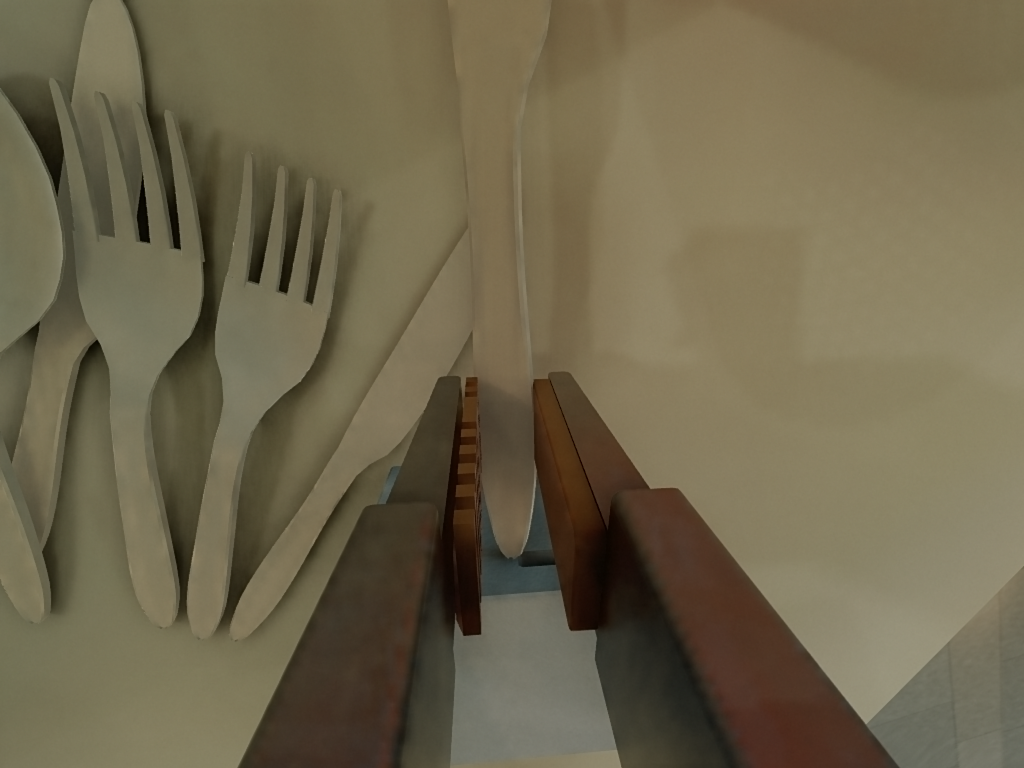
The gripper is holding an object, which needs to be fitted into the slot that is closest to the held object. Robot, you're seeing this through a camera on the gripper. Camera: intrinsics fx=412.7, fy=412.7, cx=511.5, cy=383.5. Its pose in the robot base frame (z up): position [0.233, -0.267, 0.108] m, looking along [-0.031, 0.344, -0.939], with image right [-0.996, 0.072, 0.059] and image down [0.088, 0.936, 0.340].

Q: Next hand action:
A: Roll the object 19° counterclockwise, as seen from its rear end. Move the object 0.0073 m right. Then slide it straight in.
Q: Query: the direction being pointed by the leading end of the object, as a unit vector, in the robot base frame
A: [0.03, 1.00, 0.01]
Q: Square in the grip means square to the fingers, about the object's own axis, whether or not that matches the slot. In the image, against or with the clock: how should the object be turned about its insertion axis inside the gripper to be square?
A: against the clock
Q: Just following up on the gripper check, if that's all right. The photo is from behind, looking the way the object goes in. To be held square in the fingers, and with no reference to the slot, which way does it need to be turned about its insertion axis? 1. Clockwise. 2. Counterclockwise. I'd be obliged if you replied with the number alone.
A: 2
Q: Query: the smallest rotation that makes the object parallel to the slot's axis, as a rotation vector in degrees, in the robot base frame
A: [0, 0, -1]
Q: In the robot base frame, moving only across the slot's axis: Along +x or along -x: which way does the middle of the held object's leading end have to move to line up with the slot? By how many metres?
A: -x, 0.0073 m
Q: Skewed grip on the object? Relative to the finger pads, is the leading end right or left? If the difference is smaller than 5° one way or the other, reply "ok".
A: ok
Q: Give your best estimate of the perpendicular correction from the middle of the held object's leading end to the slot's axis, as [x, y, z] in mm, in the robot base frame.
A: [-7.3, 0.3, 0.9]
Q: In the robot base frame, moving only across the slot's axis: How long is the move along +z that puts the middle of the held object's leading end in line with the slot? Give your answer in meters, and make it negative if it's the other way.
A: 0.0009
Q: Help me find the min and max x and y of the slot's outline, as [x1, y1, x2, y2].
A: [517, 547, 580, 567]
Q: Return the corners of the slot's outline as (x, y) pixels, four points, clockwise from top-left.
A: [517, 551], [575, 547], [580, 563], [518, 567]
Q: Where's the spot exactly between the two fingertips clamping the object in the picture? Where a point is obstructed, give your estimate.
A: [505, 413]
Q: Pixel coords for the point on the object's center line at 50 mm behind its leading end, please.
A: [499, 313]
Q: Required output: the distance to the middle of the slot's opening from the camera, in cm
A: 9.3 cm
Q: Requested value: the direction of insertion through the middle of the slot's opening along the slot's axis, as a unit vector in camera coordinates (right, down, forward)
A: [0.03, 0.94, 0.34]
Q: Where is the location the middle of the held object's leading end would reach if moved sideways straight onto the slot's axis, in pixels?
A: [548, 555]
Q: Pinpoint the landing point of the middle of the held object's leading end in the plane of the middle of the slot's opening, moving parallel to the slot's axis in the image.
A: [512, 556]
